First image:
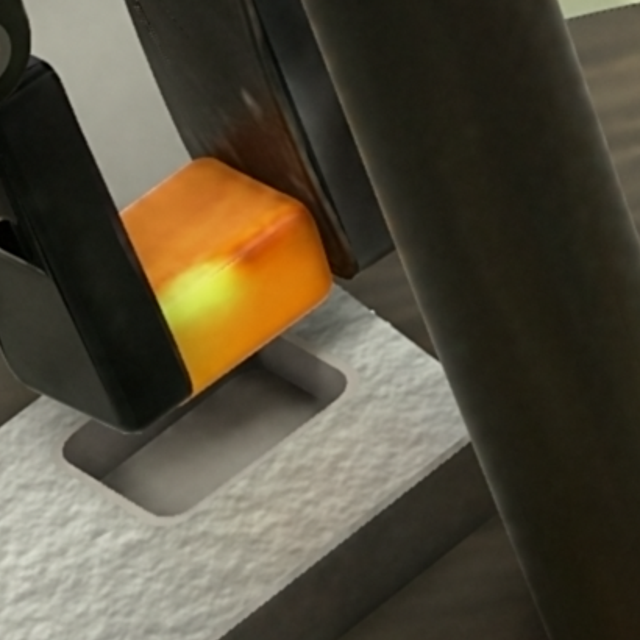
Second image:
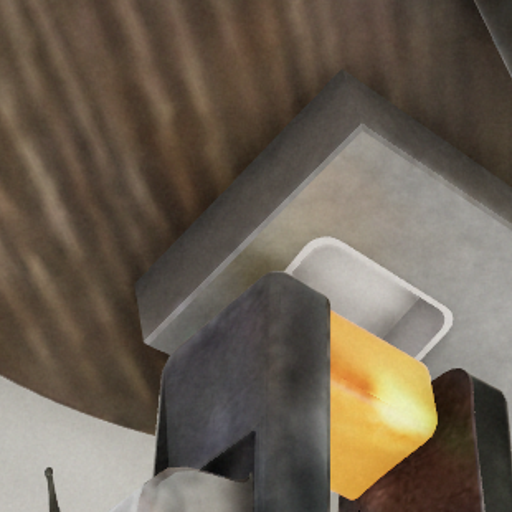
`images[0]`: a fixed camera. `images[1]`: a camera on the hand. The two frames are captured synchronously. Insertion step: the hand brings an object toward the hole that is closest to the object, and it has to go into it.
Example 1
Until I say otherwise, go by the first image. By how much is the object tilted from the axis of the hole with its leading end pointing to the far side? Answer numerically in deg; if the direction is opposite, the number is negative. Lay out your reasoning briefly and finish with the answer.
Leading end at (206, 331)
10 mm back along its center line: (172, 255)
If it were straight, that would be at (175, 258)
The difference has a component of 4.3 px to the far side
At about 7.45 px/mm, that's 4.3 / 7.45 = 0.6 mm
Its tail end leans asin(0.6 / 10) = 3° that way, so its leading end points to the near side
=> -3
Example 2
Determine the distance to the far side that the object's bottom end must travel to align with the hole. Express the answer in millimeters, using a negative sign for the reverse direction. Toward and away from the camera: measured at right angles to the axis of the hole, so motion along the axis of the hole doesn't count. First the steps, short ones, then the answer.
The first image: leading end at (206, 331), hole at (203, 416)
The second image: leading end at (329, 364), hole at (348, 326)
Let g be the gap along the axis, d the offset away from the first image's camera, and s the offset to the right in the first image
s ≈ 3.3 mm
In the first image it looks 7.1 mm out along the axis: 0.72 g + 0.7 d = 7.1
In the second image it looks -3.3 mm across the axis (right is positive): -0.97 d - 0.25 s = -3.3
Solving: g = 7.4 mm, d = 2.6 mm
=> -2.6
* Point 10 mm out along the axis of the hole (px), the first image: (173, 344)
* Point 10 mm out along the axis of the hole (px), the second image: (366, 385)
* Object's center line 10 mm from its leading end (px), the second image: (343, 430)
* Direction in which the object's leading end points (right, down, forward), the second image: [-0.19, -0.75, 0.63]
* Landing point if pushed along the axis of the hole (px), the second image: (317, 320)
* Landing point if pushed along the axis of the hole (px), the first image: (228, 384)
